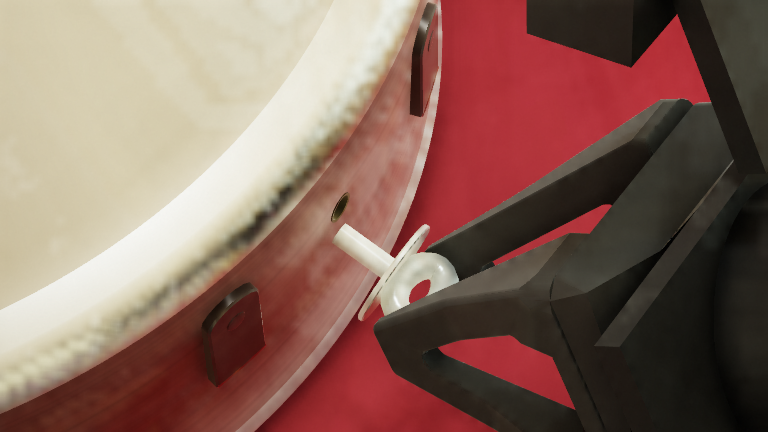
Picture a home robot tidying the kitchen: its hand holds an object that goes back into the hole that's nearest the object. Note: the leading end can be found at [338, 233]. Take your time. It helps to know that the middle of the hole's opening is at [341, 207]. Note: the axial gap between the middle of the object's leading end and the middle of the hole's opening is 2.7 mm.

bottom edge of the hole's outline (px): [334, 219]
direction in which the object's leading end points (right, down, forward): [-0.81, -0.58, 0.09]
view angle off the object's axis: 84°
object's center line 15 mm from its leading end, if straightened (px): [393, 262]
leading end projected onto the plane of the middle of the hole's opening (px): [328, 227]
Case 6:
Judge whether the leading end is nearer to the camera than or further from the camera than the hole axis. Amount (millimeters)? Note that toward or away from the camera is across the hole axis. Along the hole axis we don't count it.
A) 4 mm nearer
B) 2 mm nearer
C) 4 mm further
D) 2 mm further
B
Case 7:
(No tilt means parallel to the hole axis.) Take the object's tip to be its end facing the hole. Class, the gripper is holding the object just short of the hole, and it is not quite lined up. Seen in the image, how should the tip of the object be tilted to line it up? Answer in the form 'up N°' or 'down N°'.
down 8°
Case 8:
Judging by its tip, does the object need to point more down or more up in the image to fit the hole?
down
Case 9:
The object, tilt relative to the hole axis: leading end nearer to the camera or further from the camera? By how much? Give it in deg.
9° nearer
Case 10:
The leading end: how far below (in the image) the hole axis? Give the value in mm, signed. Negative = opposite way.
+5
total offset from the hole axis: 6 mm
